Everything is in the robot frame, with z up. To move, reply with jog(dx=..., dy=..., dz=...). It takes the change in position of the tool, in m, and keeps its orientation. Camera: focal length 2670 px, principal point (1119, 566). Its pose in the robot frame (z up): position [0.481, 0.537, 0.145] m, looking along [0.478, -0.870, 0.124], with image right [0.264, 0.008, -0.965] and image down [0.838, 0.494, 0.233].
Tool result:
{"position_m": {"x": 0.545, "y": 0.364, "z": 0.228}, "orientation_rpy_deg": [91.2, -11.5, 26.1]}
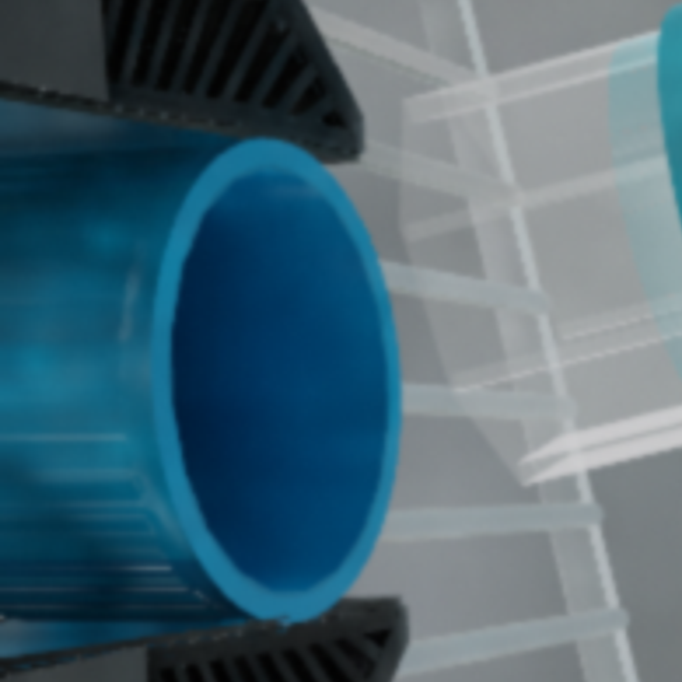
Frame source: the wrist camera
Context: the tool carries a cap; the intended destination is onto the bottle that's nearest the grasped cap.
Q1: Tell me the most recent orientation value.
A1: [91.2, -11.5, 26.1]
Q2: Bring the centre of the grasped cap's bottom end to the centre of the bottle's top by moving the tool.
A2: jog(dx=-0.004, dy=0.003, dz=-0.016)
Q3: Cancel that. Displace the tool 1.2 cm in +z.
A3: jog(dx=0.000, dy=0.000, dz=0.012)
